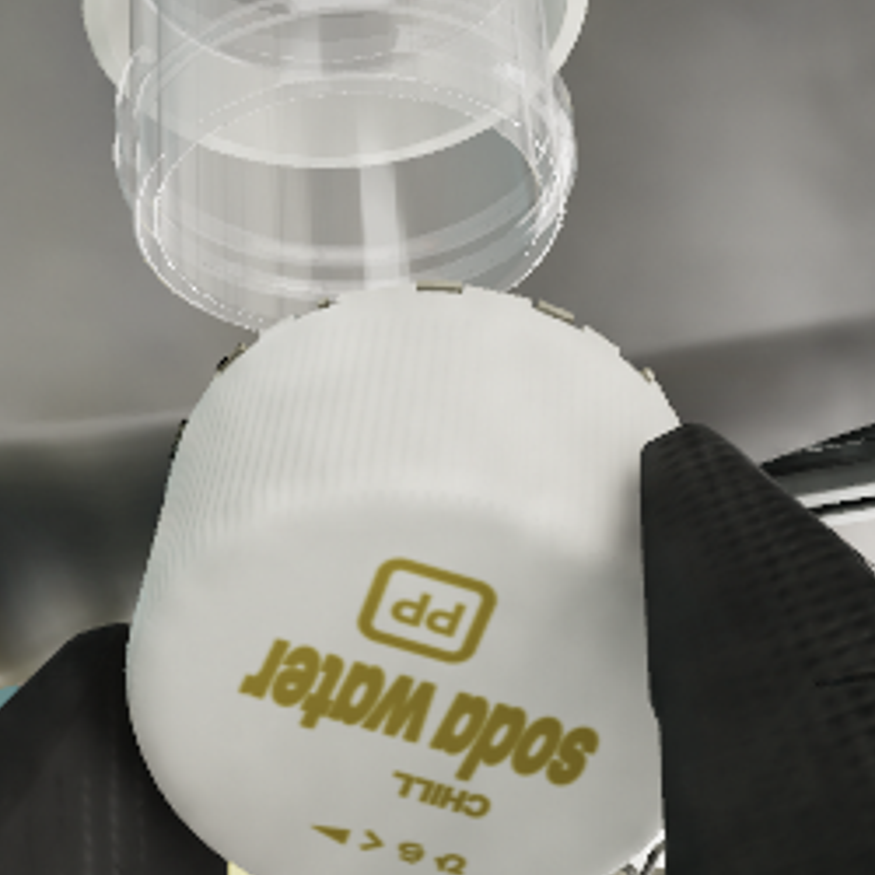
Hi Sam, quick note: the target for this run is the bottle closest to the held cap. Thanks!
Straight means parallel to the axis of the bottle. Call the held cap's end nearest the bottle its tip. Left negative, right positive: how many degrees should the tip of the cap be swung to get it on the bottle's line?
-7°
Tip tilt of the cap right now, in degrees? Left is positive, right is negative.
-7°
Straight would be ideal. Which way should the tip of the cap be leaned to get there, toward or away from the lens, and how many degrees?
Toward the lens, 25°
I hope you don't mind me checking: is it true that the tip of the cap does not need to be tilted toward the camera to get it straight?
No
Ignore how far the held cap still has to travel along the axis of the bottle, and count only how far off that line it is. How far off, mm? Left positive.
-3.7 mm
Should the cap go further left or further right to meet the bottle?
left
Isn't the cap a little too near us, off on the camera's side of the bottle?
No
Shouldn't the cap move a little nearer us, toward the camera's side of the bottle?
Yes
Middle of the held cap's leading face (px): x=436, y=511
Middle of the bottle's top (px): x=349, y=221
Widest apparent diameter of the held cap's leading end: 537 px
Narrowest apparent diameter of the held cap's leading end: 434 px
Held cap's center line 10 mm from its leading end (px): x=425, y=622
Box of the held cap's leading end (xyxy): [171, 278, 706, 715]
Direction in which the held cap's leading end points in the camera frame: [0.07, -0.54, 0.84]
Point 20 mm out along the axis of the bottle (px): x=368, y=531
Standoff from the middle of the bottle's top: 1.36 cm
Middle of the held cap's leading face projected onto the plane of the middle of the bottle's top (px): x=420, y=313
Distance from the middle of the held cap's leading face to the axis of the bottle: 1.04 cm
